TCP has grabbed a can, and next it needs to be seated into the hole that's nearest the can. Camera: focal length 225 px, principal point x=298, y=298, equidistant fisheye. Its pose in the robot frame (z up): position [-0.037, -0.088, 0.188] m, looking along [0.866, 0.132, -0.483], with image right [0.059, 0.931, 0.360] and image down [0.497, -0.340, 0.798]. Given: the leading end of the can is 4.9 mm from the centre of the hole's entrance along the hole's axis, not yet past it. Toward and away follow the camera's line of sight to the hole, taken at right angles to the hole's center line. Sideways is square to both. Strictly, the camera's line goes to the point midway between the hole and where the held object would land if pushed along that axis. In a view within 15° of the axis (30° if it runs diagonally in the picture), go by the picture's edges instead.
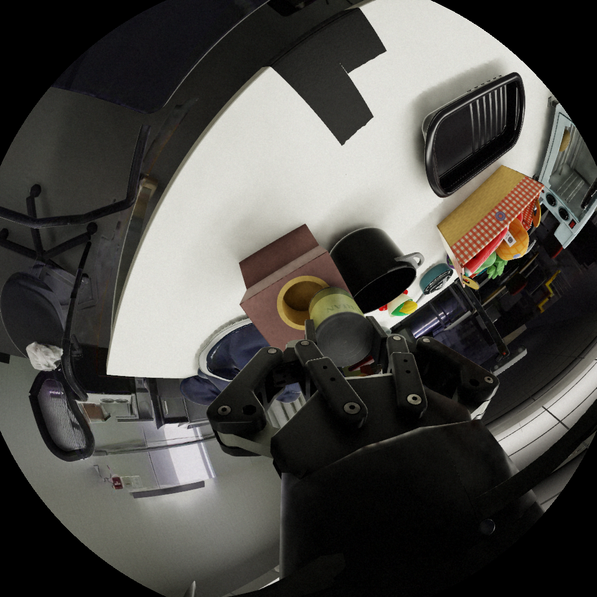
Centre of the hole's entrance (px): x=306, y=304
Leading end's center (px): x=331, y=308
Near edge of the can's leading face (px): x=323, y=288
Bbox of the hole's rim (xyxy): [282, 280, 329, 325]
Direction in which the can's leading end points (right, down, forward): [-0.01, -0.33, 0.94]
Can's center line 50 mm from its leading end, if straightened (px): x=345, y=334
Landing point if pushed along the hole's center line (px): x=330, y=306
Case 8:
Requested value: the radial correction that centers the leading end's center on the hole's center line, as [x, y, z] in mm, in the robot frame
[-5.0, -21.5, -9.3]
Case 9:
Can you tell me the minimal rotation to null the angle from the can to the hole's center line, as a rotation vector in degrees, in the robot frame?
[-3, 1, -2]
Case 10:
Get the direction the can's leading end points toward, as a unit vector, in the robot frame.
[0.65, 0.23, -0.72]
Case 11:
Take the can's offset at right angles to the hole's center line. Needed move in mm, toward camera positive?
12.3 mm
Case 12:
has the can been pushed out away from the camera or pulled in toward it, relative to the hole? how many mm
pushed out away from the camera, 12.3 mm
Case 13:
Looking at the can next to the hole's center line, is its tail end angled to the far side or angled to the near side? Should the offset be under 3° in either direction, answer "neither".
neither
